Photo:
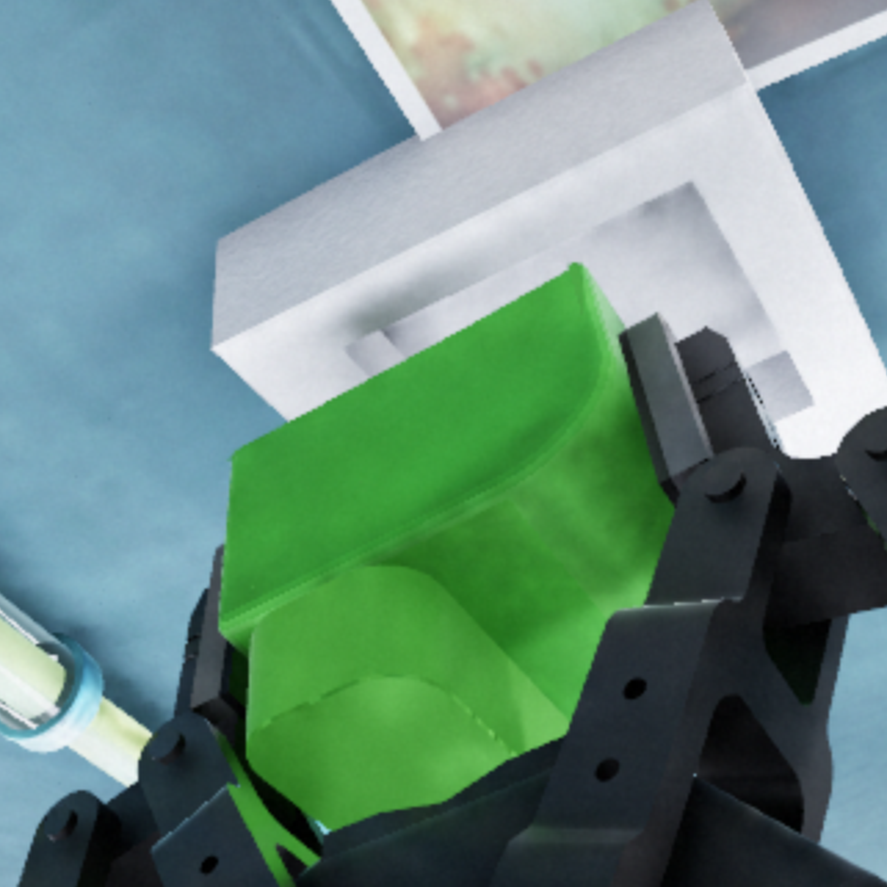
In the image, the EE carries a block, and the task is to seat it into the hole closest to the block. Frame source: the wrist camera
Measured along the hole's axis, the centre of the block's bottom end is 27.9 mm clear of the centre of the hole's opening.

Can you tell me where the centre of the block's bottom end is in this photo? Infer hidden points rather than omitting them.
(502, 491)
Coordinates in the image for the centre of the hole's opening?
(595, 379)
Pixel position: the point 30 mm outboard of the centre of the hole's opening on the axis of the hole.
(625, 511)
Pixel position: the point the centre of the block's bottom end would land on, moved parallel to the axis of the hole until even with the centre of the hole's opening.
(483, 365)
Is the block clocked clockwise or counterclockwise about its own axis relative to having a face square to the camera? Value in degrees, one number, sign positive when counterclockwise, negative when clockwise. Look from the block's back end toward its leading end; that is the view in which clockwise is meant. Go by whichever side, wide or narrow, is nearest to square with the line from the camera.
23
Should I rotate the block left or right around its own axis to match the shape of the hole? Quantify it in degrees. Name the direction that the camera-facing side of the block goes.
right, 1°
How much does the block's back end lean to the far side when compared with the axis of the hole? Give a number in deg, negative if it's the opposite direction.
-11
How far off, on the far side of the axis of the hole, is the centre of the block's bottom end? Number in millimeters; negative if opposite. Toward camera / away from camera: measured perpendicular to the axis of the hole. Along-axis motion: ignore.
-9.0
